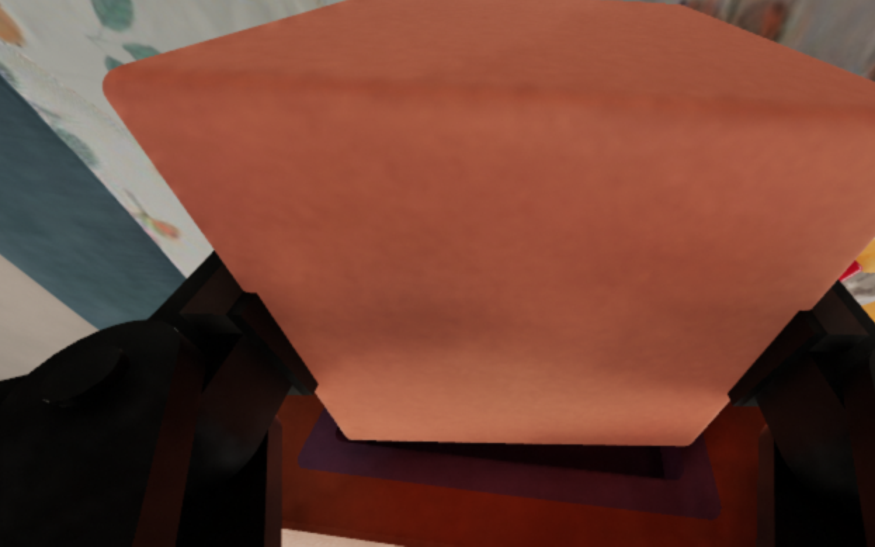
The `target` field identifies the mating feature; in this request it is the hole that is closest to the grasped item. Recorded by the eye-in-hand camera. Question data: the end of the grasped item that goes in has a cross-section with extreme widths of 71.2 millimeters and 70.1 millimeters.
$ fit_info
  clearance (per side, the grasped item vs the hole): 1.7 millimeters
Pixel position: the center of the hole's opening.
(521, 310)
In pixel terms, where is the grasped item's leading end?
(524, 304)
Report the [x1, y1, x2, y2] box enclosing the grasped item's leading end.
[345, 220, 691, 448]
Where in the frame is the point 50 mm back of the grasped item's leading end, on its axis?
(534, 144)
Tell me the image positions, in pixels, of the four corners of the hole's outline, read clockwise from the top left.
(438, 223), (636, 232), (687, 482), (330, 441)
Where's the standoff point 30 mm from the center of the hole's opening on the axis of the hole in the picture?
(515, 233)
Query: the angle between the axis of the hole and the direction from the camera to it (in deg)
36°
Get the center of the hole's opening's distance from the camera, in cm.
10.4 cm
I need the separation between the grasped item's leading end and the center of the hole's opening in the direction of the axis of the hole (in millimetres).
3.2 mm
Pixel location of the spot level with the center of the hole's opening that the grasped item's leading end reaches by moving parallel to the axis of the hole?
(524, 311)
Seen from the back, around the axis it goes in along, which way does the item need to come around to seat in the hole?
Clockwise
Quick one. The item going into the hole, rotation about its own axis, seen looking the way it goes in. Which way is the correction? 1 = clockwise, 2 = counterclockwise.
1
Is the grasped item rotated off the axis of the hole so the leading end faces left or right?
left
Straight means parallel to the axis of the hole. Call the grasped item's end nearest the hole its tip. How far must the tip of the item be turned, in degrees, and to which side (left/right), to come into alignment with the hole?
5 degrees, right
